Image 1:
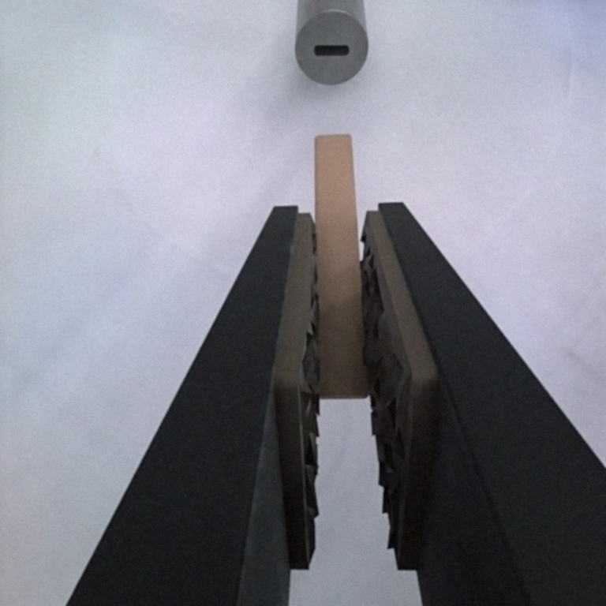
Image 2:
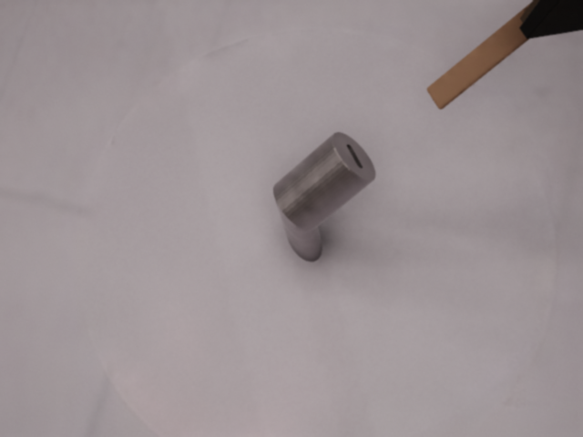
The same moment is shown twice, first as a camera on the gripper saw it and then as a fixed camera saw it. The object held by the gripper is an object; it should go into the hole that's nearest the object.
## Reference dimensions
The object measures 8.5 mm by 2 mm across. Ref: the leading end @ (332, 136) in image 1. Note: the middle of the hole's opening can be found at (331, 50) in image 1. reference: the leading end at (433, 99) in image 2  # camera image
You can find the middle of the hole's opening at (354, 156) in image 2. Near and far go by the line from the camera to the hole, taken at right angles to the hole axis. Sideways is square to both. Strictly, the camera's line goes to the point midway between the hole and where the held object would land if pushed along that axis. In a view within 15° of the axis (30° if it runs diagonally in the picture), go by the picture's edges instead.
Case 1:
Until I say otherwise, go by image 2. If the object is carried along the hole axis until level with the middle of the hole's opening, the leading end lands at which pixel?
(363, 158)
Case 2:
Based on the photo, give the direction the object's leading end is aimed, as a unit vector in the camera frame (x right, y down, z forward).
[-0.71, 0.58, 0.40]
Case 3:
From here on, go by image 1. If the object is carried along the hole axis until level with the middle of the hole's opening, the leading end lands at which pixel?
(331, 69)
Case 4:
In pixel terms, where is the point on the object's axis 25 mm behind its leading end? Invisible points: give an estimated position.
(335, 217)
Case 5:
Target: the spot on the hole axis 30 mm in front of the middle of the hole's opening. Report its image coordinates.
(333, 118)
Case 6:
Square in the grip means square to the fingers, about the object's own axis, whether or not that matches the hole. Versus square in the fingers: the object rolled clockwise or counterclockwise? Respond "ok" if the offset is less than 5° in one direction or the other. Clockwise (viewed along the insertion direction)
ok
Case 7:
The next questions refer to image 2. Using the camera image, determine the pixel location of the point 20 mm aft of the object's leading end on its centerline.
(484, 58)
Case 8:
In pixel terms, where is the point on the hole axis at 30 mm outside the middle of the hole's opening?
(426, 96)
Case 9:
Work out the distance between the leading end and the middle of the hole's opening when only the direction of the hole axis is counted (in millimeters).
30
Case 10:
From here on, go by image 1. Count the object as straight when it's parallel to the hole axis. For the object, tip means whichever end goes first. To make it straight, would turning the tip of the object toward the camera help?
No
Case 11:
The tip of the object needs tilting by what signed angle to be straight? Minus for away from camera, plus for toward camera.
-3°
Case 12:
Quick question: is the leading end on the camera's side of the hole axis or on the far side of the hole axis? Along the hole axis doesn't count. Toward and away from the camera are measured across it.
far side
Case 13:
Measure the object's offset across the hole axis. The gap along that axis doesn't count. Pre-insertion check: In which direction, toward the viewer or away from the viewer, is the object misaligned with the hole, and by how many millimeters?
Away from the viewer, 5 mm
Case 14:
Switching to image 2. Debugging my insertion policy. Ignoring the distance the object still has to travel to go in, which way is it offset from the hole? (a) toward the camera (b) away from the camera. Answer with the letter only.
b
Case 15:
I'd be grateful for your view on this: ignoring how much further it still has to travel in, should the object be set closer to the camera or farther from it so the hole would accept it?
closer
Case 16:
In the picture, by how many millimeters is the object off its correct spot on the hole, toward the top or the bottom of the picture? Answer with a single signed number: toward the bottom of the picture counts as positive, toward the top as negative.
+2 mm
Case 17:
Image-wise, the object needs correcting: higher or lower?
Higher
